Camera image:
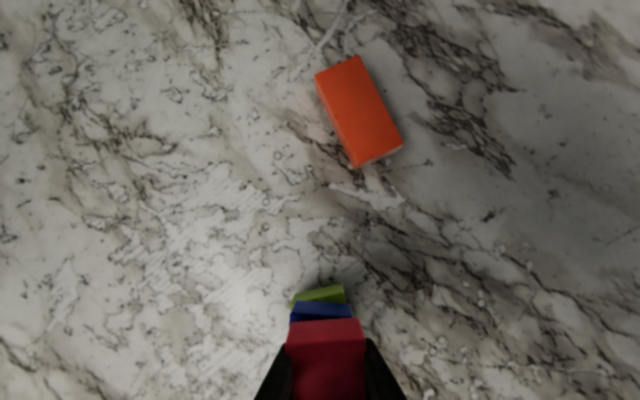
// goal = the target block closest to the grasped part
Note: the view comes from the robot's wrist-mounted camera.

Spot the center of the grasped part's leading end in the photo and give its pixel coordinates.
[327, 352]
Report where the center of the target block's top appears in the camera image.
[320, 348]
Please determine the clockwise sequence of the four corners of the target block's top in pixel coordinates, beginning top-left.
[289, 312], [354, 317], [352, 386], [285, 380]
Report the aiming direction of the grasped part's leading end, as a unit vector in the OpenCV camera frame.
[0.02, 0.02, 1.00]
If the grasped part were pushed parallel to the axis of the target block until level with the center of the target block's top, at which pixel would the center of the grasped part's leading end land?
[327, 348]
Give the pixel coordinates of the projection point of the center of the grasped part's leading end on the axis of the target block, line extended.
[320, 352]
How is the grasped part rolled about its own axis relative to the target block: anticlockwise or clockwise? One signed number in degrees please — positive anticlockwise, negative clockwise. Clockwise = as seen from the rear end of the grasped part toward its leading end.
8
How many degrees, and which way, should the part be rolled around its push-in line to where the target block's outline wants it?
8° clockwise.
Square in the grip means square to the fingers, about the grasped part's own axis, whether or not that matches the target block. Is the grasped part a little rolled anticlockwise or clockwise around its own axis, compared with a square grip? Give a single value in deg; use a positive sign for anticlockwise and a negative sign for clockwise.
1
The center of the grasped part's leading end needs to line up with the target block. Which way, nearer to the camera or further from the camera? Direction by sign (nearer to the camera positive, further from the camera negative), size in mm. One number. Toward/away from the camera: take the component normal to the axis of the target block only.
-0.3
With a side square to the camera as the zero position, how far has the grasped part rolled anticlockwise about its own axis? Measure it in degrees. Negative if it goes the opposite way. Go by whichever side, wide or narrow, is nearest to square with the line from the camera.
4
